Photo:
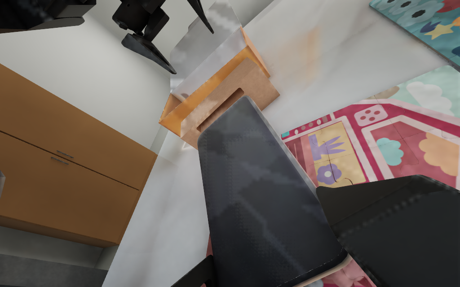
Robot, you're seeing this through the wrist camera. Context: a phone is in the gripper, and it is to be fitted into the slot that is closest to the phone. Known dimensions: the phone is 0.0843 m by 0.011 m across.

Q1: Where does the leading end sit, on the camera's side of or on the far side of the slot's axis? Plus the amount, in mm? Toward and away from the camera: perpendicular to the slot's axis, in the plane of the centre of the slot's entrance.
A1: 7 mm to the camera's side
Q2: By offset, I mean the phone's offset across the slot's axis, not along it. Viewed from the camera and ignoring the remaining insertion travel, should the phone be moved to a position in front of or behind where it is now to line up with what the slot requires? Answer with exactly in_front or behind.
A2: behind
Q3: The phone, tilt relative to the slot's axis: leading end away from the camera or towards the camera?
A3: Towards
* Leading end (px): (222, 118)
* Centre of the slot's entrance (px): (219, 111)
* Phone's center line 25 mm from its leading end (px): (226, 129)
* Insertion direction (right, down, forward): [-0.19, -0.57, 0.80]
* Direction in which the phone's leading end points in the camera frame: [-0.22, -0.62, 0.76]
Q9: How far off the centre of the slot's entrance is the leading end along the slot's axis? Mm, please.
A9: Hard to tell from this far: roughly 28 to 55 mm. A closer look would settle it.
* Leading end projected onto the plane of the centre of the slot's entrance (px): (218, 106)
